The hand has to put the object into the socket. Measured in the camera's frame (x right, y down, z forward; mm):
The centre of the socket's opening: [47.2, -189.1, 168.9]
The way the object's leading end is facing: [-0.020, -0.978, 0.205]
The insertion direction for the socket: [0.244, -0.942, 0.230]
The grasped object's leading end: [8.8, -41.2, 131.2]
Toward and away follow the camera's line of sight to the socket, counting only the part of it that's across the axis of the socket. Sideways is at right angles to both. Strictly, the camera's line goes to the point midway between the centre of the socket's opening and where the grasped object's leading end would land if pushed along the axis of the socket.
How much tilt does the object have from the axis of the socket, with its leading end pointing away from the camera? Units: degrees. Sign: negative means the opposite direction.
-1

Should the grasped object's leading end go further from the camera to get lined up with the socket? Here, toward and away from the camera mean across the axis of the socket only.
Yes

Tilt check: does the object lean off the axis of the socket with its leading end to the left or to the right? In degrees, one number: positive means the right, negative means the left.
-15
